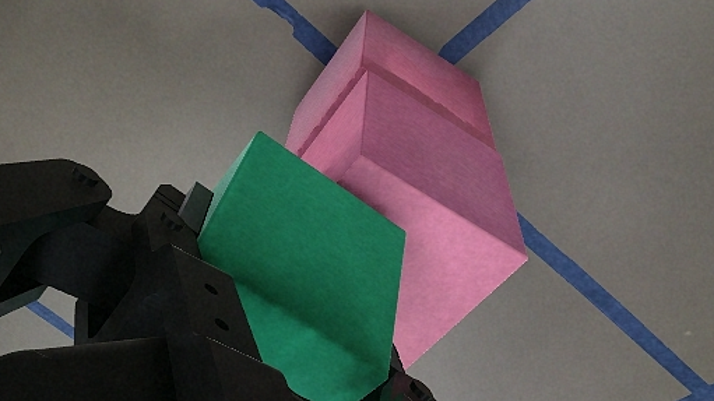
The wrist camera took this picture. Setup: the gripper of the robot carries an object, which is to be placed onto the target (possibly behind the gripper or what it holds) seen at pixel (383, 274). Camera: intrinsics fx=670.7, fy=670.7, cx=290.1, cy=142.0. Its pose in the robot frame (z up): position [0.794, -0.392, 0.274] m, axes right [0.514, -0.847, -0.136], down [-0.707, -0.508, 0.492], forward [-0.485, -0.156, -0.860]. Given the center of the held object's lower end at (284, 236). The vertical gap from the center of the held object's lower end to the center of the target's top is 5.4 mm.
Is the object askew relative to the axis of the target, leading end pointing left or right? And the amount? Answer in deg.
Right, 5 degrees
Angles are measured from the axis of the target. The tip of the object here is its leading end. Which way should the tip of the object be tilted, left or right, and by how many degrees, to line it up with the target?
Left, 5 degrees
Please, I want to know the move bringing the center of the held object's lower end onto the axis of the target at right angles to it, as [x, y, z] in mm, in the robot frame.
[1.8, -32.3, 0.0]
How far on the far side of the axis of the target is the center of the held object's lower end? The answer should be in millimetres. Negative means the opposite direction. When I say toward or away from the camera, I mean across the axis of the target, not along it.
-13.4
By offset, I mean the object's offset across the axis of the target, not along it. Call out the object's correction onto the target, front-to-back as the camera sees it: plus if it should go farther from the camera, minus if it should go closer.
+13.4 mm
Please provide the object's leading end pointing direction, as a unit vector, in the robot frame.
[0.06, -0.07, -1.00]
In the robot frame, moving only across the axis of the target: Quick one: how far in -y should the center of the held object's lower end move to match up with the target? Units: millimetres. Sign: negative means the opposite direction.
+32.3
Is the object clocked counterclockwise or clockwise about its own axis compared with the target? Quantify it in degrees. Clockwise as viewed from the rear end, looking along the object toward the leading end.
Clockwise, 2 degrees
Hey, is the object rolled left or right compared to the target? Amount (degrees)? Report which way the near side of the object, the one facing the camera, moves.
Right, 2 degrees
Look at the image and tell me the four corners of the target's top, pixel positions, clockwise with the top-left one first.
(359, 154), (531, 259), (403, 374), (250, 288)
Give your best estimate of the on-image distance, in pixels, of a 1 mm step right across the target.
3.5
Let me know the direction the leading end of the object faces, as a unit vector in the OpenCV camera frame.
[0.22, -0.50, 0.84]
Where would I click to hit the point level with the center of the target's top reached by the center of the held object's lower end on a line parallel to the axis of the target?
(286, 224)
